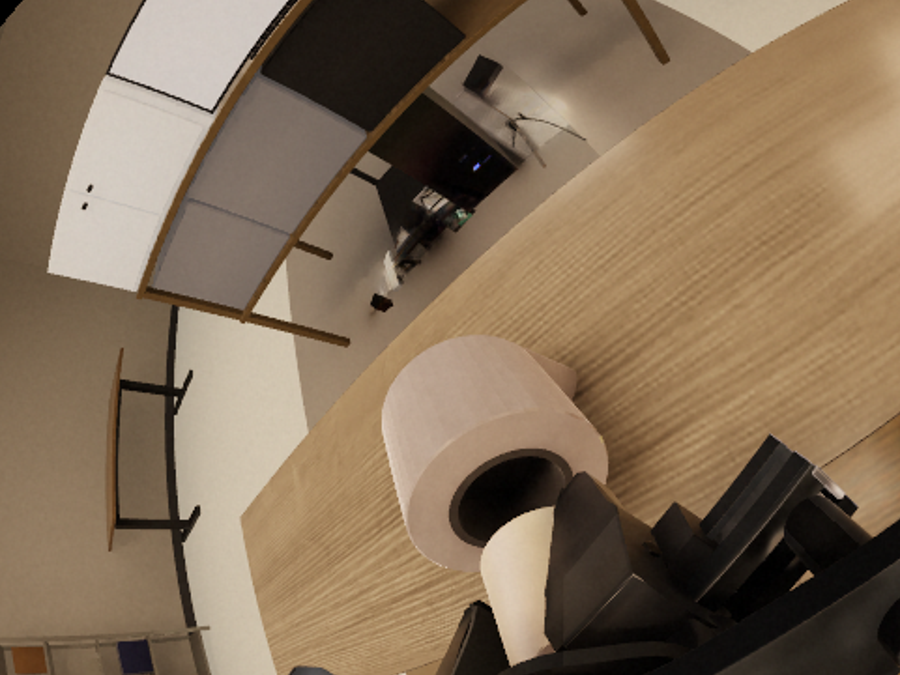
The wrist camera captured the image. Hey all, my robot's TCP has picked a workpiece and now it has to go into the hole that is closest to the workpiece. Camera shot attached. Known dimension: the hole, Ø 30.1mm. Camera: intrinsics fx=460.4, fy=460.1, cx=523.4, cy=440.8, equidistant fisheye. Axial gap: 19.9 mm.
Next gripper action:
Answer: Swing the workpiece's tail end 3 deg to the right and 6 deg further from the camera, pivoting on its leading end. Move the workpiece 2.4 mm further from the camera. Then slide it straight in.
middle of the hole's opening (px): (513, 502)
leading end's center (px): (541, 553)
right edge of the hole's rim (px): (564, 475)
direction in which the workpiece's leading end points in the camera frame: [-0.28, -0.52, 0.81]
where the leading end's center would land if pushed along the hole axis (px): (511, 496)
